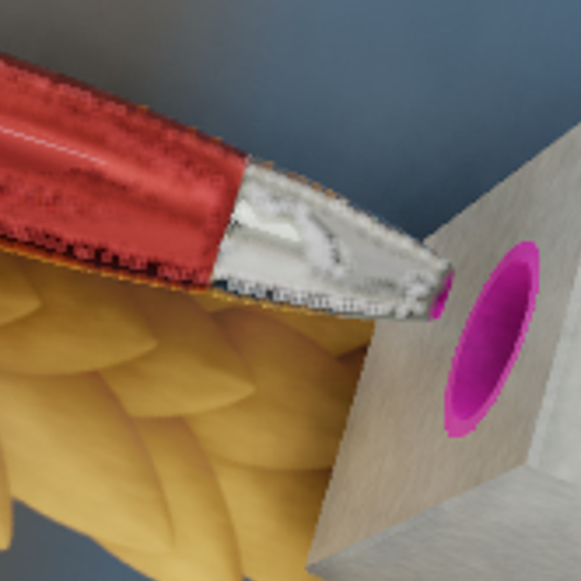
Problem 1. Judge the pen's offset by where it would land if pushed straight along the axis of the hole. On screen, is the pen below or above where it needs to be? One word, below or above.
above
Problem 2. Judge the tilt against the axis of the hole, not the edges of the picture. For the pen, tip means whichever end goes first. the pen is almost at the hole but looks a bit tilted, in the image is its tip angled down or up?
its tip is angled up.
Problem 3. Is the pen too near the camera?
No
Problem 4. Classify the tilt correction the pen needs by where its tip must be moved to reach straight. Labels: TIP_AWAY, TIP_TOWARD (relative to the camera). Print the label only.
TIP_AWAY
